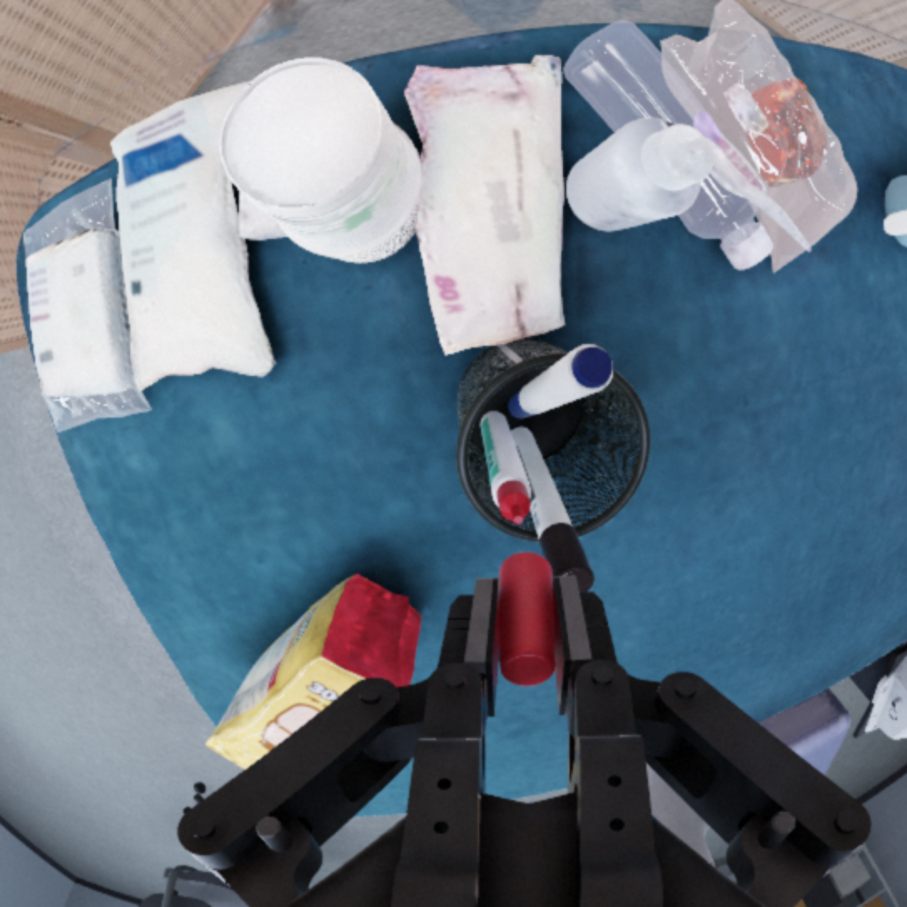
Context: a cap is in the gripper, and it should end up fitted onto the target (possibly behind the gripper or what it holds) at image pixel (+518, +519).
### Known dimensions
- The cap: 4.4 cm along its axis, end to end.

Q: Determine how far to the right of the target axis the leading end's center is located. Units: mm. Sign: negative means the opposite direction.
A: -3.4
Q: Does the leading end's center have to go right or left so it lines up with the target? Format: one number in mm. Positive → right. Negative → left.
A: 3.4
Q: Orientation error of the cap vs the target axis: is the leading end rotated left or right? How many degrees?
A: Right, 8°
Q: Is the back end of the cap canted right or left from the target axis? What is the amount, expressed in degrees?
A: Left, 8°
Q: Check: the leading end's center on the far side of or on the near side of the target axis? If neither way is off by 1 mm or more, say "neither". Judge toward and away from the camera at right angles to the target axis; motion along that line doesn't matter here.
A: Far side
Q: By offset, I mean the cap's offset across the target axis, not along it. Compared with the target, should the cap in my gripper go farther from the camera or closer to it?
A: It should go closer to the camera.
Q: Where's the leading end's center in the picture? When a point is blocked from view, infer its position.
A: [525, 573]
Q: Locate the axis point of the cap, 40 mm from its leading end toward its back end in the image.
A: [527, 660]
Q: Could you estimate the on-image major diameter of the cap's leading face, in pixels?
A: 53 px
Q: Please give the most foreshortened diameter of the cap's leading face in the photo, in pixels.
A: 42 px
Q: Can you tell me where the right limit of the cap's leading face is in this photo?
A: [551, 567]
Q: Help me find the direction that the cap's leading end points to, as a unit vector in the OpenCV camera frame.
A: [0.10, -0.35, 0.93]
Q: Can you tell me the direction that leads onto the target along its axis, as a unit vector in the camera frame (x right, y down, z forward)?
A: [-0.05, -0.32, 0.95]
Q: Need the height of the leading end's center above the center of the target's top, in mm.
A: 27.7 mm
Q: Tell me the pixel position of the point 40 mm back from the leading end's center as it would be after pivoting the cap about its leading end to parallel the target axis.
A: [549, 656]
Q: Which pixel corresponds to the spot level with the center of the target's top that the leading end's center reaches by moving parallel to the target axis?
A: [513, 532]
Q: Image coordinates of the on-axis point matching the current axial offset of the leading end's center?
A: [531, 559]
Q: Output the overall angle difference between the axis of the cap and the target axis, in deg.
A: 8°
